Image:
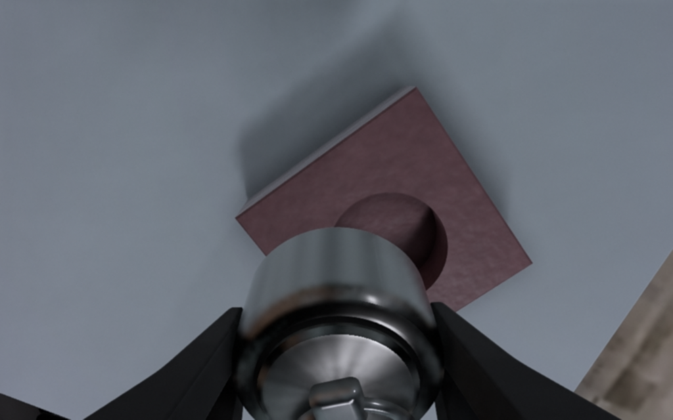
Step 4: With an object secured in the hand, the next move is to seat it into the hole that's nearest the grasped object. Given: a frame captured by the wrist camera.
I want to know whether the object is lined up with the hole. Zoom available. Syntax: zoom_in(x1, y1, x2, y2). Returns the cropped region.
zoom_in(220, 50, 590, 420)
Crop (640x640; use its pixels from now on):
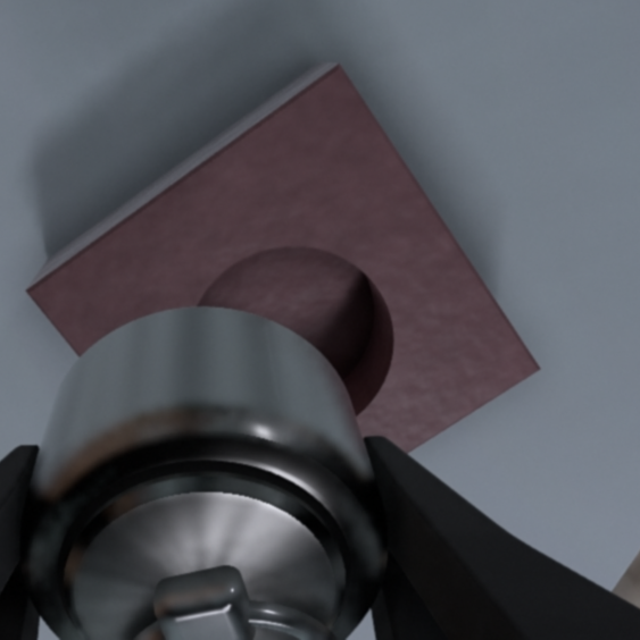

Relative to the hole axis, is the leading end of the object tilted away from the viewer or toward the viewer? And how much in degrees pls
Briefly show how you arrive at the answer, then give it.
If it were straight, the object would be seen about 26° from end-on
It's seen about 36° from end-on
Its back end leans 36 - 26 = 10° away from the viewer, so its leading end points toward the viewer
Answer: 10° toward

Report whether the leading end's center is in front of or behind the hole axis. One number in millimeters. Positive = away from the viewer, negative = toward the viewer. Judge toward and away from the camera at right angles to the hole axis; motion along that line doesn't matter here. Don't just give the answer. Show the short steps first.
Leading end at (201, 441), hole at (290, 346)
Gap along the axis ≈ 61.8 mm
Pushed straight in, it lands at (199, 313)
Its miss has a component of 48.6 px toward the viewer
Scale that way ≈ 4.35 px/mm
Offset = 48.6 / 4.35 = 11.2 mm
Answer: -11.2

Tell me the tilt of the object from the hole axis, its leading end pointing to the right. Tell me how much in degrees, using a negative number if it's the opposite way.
1

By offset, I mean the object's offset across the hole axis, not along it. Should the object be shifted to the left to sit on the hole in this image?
No

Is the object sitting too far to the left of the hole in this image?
Yes

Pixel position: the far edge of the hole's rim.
(306, 439)

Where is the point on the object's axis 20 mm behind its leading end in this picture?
(203, 537)

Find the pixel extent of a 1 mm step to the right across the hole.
4.6

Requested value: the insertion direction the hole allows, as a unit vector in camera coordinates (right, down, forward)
[-0.01, -0.26, 0.97]
